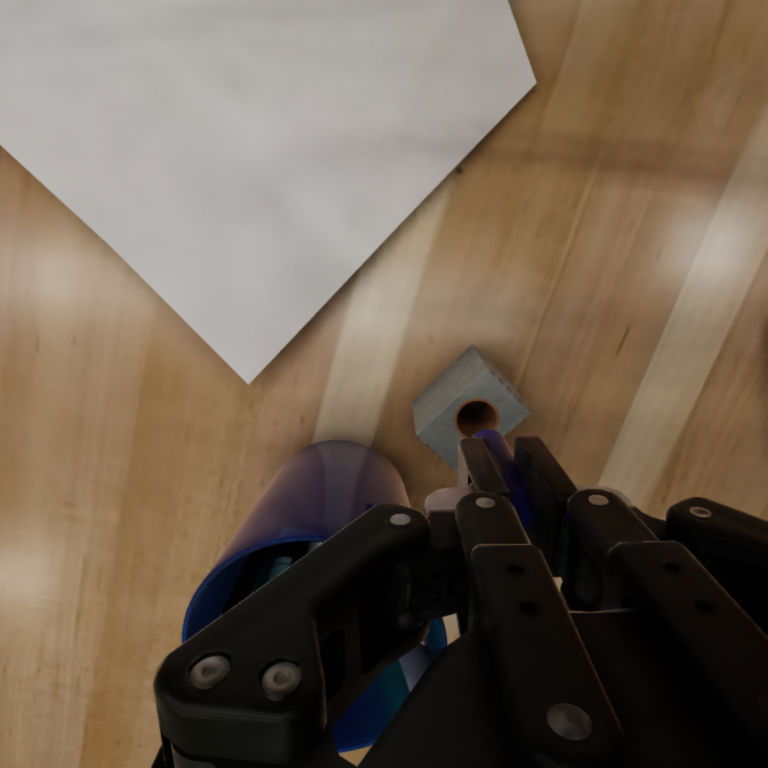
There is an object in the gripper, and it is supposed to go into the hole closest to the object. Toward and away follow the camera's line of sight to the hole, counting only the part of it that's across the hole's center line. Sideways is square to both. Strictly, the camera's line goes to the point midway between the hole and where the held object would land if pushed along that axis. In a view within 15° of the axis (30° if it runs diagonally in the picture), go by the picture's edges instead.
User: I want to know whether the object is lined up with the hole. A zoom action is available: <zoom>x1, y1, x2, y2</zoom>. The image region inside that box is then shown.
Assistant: <zoom>400, 360, 530, 490</zoom>
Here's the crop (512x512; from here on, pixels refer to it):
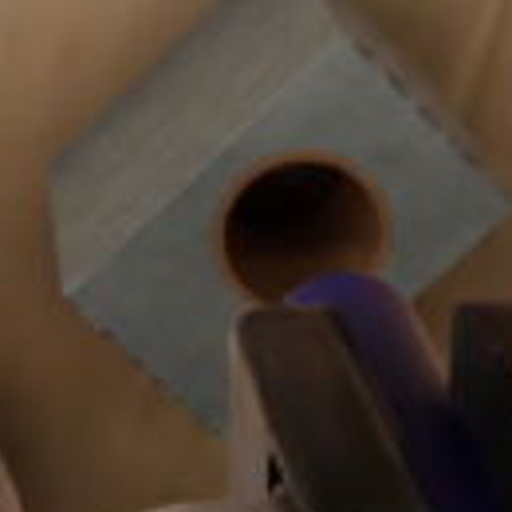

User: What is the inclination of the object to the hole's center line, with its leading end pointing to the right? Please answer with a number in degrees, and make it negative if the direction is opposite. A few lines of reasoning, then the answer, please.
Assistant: Leading end at (343, 338)
10 mm back along its center line: (362, 387)
If it were straight, that would be at (364, 390)
The difference has a component of 1.3 px to the left
At about 12.94 px/mm, that's 1.3 / 12.94 = 0.1 mm
Its rear end leans asin(0.1 / 10) = 1° that way, so its leading end points to the right
=> 1

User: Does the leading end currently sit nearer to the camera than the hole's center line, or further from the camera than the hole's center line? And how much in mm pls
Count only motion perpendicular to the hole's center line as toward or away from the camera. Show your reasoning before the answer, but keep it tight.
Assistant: Leading end at (343, 338), hole at (302, 235)
Gap along the axis ≈ 28.7 mm
Pushed straight in, it lands at (293, 217)
Its miss has a component of 20.3 px nearer to the camera
Scale that way ≈ 9.89 px/mm
Offset = 20.3 / 9.89 = 2.1 mm
=> 2.1 mm nearer
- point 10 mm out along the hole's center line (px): (318, 274)
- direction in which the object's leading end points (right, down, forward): [0.02, -0.28, 0.96]
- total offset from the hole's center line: 2.1 mm
